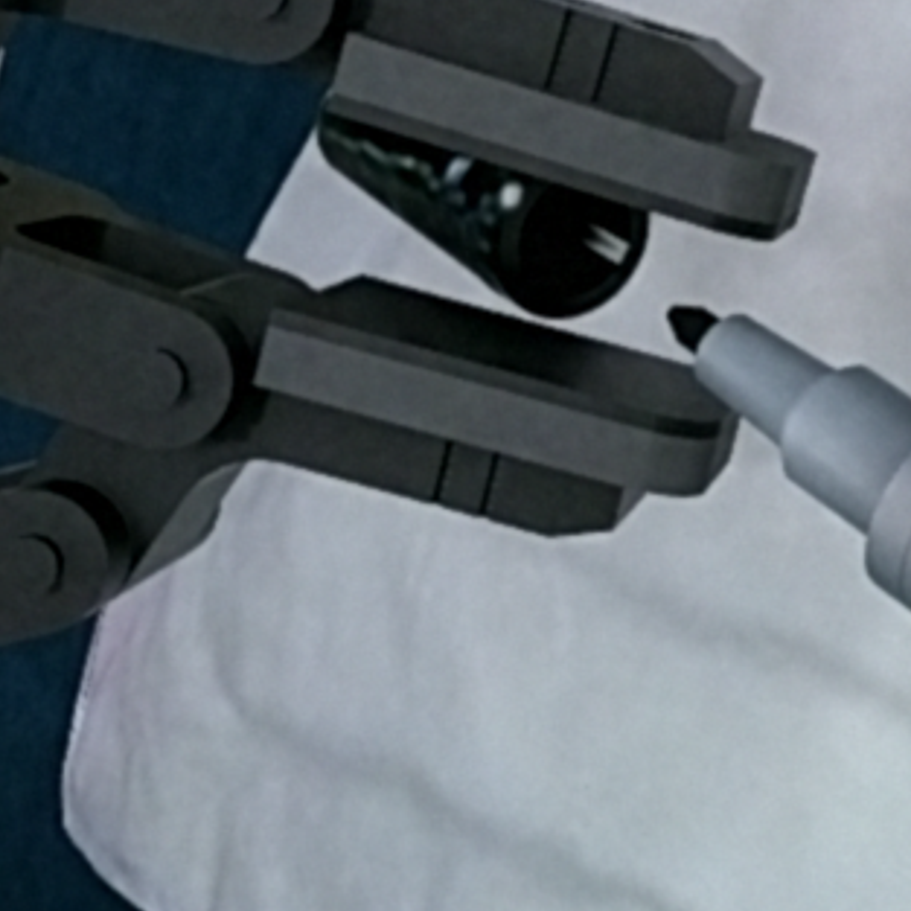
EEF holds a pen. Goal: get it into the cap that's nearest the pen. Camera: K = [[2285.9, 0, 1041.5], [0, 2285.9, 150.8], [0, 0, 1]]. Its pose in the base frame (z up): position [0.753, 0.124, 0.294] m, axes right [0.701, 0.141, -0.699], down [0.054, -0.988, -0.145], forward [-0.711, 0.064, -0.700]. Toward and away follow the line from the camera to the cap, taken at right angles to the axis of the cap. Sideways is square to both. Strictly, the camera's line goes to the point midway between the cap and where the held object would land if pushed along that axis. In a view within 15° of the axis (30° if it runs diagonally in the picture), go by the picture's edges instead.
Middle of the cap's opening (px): (575, 236)
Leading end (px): (672, 312)
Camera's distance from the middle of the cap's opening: 21.5 cm
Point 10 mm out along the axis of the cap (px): (633, 267)
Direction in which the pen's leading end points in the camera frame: [-0.75, -0.44, 0.50]
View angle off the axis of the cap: 35.2°
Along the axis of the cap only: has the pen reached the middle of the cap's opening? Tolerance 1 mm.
No
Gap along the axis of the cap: 0.0181 m
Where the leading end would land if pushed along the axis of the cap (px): (565, 252)
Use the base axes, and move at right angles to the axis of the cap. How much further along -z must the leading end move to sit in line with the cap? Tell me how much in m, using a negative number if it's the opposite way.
0.0006
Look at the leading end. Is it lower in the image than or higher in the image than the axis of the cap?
Lower
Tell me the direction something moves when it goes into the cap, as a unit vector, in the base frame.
[-0.98, 0.20, 0.00]
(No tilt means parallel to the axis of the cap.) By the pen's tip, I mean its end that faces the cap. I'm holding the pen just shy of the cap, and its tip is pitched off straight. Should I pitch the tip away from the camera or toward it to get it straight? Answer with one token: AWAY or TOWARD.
AWAY
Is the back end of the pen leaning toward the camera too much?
No
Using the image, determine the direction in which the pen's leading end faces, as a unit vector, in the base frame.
[-0.90, 0.36, 0.24]
